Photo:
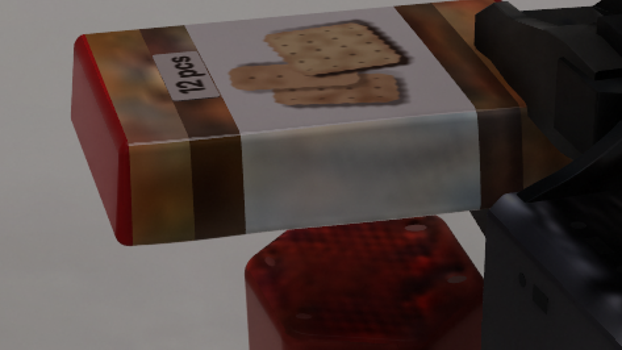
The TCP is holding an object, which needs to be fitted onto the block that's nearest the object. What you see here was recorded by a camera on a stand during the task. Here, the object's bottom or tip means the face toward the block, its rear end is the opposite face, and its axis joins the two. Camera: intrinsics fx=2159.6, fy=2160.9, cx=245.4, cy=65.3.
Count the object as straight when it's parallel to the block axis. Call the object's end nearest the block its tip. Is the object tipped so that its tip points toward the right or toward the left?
Its tip points toward the left.

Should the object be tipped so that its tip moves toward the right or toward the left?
Its tip should move toward the right.

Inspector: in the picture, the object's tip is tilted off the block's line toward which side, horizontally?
Left

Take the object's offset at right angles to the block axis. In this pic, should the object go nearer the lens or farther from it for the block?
Farther

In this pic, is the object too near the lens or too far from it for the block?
Too near

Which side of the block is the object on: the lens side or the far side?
the lens side

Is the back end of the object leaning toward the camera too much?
No

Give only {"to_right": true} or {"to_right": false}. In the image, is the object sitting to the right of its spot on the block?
{"to_right": false}
